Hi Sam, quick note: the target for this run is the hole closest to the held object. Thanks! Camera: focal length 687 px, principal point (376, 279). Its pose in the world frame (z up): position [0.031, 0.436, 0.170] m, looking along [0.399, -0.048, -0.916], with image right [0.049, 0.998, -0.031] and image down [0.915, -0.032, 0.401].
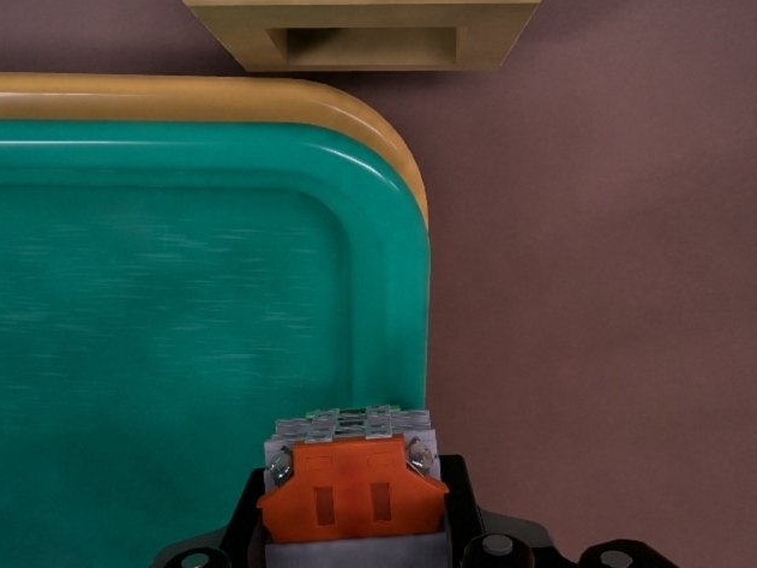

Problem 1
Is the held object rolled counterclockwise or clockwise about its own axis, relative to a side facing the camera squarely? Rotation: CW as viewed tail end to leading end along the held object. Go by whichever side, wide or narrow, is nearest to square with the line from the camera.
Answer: counterclockwise

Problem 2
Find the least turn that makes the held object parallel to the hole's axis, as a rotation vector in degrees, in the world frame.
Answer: [1, 0, -4]

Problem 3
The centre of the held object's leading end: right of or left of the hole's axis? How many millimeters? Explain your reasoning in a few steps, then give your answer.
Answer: Leading end at (350, 420), hole at (368, 48)
Gap along the axis ≈ 82.3 mm
Pushed straight in, it lands at (350, 45)
Its miss has a component of 18.5 px left
Scale that way ≈ 4.59 px/mm
Offset = 18.5 / 4.59 = 4.0 mm
Answer: left, 4.0 mm

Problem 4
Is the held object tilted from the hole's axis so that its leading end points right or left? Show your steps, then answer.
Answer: Leading end at (350, 420)
30 mm back along its center line: (360, 550)
If it were straight, that would be at (350, 549)
The difference has a component of 9.8 px right
At about 4.4 px/mm, that's 9.8 / 4.4 = 2.2 mm
Its tail end leans asin(2.2 / 30) = 4° that way, so its leading end points left
Answer: left

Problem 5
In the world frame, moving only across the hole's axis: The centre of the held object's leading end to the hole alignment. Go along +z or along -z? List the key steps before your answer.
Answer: Move right ≈ 4.0 mm, along [0.06, 1.00, -0.05]
Move farther from the camera ≈ 1.8 mm, along [0.33, -0.07, -0.94]
z: 4.0 × -0.05 + 1.8 × -0.94 = -1.9 mm
Answer: -z

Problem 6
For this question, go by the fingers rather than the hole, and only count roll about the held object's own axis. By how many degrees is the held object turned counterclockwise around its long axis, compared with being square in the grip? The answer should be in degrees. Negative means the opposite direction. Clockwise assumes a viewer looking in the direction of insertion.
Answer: -1

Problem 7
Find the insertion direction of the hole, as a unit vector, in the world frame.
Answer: [-0.94, 0.04, -0.34]

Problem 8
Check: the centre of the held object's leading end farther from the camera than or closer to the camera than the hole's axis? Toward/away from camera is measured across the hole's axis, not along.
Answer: closer

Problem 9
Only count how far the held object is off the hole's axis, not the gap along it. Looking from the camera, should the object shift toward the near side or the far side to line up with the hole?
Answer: Far side

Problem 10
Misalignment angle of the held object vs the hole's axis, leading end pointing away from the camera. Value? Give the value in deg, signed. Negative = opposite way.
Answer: 1
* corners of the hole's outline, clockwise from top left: (263, 28), (468, 26), (455, 64), (287, 65)
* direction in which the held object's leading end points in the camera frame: [-0.07, -1.00, -0.06]
